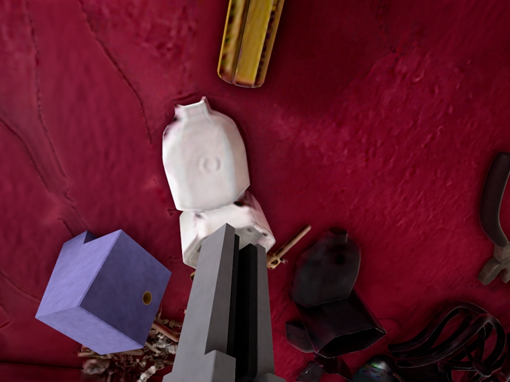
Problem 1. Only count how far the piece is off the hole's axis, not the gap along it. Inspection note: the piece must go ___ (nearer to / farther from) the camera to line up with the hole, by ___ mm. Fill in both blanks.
Nearer to, 5.9 mm

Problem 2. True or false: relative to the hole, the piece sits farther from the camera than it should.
True

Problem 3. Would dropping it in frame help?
Yes
